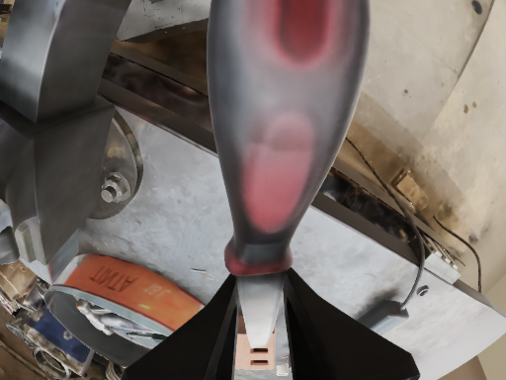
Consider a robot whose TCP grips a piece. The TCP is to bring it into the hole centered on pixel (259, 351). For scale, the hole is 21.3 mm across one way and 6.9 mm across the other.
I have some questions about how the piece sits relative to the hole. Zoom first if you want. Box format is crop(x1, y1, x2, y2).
crop(220, 280, 320, 380)
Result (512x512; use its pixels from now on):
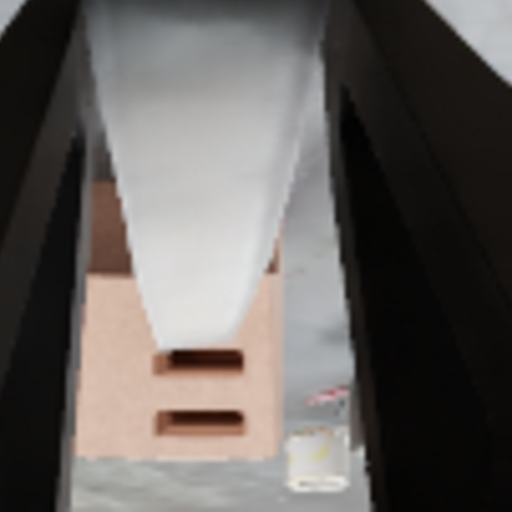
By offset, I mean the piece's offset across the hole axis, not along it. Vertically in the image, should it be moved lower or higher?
Lower
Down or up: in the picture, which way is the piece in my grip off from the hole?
up
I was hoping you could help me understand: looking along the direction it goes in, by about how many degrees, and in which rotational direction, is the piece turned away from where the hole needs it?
9° counterclockwise
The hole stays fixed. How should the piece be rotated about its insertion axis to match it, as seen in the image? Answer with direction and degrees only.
clockwise 9 degrees
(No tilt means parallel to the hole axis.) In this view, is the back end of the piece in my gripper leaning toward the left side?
No
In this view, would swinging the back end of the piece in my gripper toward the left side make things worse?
No
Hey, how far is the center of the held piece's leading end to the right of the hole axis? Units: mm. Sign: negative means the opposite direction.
0.8
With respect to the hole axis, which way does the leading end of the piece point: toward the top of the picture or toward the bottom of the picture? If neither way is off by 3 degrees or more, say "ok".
Down
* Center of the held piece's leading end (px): (194,339)
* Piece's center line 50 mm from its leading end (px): (198,295)
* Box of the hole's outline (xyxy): [153, 349, 244, 377]
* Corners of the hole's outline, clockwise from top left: (153,350), (244,349), (244,376), (153,377)
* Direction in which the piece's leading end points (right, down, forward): [0.01, 0.75, 0.66]
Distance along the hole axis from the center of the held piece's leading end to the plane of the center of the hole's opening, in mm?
Hard to tell from nearly end-on: about 0 to 23 mm. A look from the side would settle it.
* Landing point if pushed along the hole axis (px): (202,335)
